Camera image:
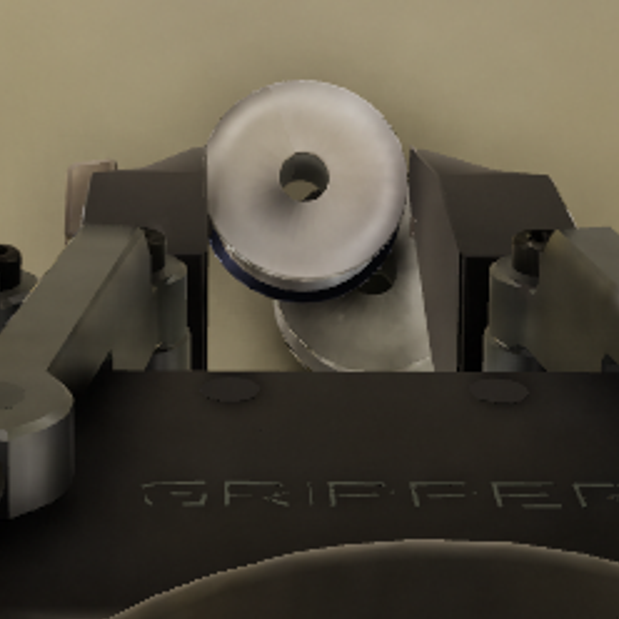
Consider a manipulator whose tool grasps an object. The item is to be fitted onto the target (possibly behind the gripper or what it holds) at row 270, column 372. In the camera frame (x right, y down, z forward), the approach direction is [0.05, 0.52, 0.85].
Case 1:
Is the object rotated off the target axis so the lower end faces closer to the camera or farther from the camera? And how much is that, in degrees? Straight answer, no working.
farther, 1°
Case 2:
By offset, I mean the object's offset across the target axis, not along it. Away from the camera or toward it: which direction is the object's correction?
Toward the camera.
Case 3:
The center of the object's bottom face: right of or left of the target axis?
left
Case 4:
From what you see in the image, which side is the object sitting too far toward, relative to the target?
The left
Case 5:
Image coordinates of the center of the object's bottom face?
(300, 204)
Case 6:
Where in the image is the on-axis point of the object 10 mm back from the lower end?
(304, 178)
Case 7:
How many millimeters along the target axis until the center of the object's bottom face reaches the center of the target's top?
2 mm
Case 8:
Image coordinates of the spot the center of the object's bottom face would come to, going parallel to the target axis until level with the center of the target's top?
(300, 209)
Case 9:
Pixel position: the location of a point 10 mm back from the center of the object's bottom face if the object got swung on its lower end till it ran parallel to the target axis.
(299, 176)
